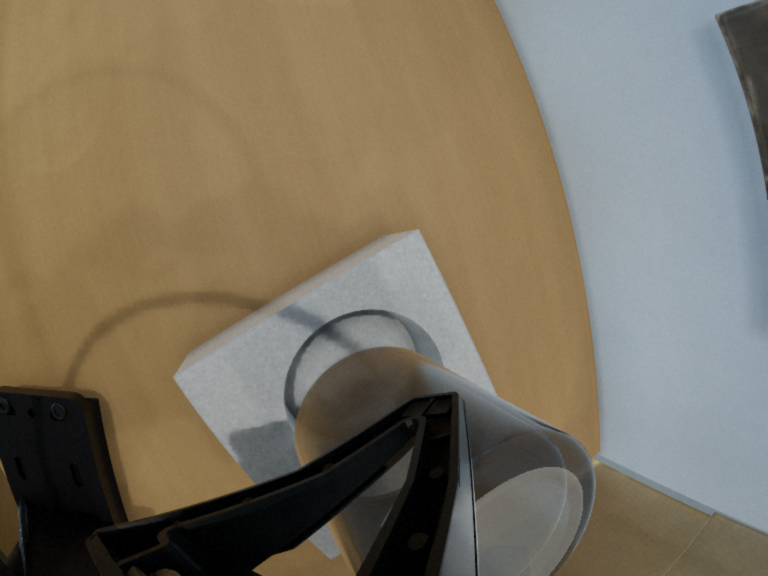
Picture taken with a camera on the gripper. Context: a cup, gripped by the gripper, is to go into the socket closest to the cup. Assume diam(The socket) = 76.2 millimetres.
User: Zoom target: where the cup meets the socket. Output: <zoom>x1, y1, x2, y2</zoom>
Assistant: <zoom>160, 196, 540, 576</zoom>
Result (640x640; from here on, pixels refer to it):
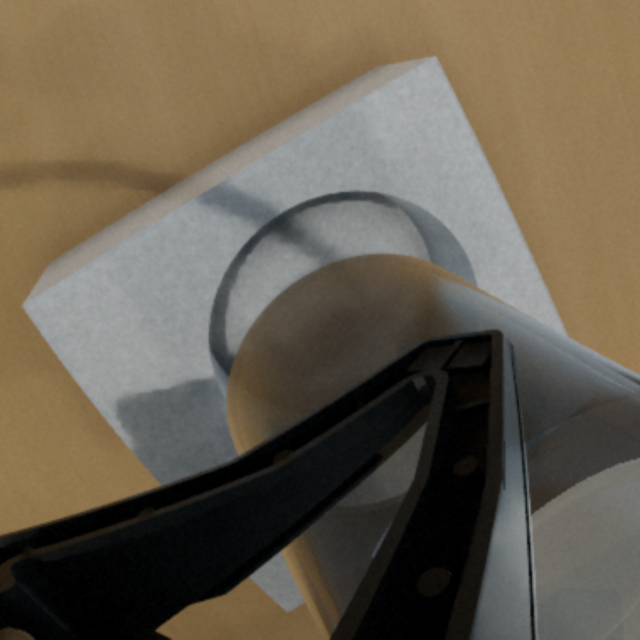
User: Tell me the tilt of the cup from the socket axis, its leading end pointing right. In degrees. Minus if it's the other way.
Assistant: -1
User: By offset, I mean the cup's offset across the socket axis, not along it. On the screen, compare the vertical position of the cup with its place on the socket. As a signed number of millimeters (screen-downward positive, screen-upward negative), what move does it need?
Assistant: -10.9 mm
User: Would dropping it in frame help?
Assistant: No
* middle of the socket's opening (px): (353, 333)
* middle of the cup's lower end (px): (372, 394)
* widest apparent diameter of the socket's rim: 281 px
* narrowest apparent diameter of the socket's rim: 254 px
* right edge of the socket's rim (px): (479, 316)
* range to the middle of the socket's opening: 17.0 cm
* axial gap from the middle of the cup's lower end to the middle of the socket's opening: 15.9 mm
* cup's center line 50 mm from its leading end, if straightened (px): (464, 499)
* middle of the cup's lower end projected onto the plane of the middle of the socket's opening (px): (352, 370)
